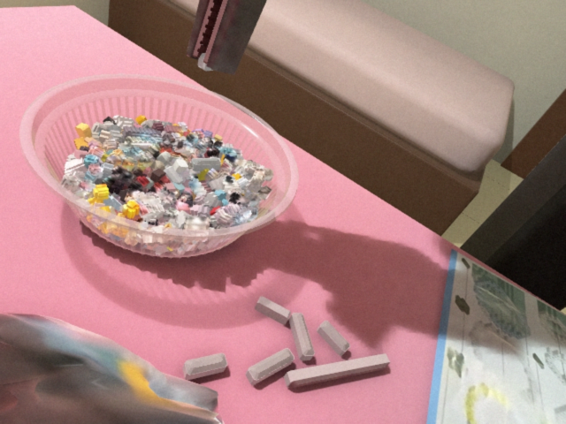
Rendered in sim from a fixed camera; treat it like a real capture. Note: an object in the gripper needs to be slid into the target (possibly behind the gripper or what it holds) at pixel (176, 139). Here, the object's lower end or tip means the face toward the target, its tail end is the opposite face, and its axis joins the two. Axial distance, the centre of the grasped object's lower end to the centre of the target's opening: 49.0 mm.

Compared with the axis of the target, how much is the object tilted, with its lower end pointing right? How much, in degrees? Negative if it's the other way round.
2
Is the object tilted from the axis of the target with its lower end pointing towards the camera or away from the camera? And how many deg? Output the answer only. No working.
5° towards
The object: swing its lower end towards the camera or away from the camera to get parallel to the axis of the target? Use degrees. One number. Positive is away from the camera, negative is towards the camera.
5
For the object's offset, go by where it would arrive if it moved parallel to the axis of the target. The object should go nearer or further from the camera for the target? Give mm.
Nearer, 2.6 mm.
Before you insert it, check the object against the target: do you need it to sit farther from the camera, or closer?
Closer
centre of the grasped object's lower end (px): (213, 67)
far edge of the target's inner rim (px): (190, 86)
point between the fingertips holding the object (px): (212, 59)
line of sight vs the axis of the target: 57°
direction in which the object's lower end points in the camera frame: [-0.30, 0.78, 0.55]
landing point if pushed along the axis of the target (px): (195, 141)
